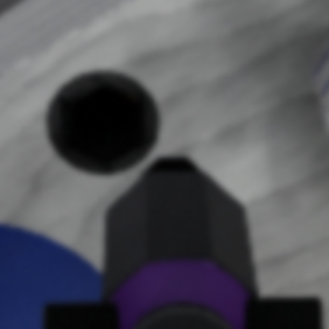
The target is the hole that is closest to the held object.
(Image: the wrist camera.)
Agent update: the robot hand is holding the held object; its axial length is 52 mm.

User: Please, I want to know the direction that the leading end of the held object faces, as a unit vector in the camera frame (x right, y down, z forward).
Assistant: [-0.02, -0.38, 0.92]
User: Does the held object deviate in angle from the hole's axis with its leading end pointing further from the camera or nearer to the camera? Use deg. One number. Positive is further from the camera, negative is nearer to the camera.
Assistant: +1
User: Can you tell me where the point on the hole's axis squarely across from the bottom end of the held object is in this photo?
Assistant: (100, 195)
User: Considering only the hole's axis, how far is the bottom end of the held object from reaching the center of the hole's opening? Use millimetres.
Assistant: 20.4 mm
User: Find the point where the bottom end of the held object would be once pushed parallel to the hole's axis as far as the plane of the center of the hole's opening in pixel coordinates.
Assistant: (167, 107)
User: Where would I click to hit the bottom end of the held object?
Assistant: (172, 178)
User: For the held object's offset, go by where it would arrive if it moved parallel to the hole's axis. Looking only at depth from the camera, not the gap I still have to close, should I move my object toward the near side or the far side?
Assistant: Toward the far side.
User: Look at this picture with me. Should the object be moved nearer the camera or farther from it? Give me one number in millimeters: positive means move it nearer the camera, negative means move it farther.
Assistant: -2.0 mm
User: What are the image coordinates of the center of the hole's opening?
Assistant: (103, 123)
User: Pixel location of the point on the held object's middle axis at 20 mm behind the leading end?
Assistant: (177, 262)
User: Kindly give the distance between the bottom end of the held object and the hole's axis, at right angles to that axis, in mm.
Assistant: 8.2
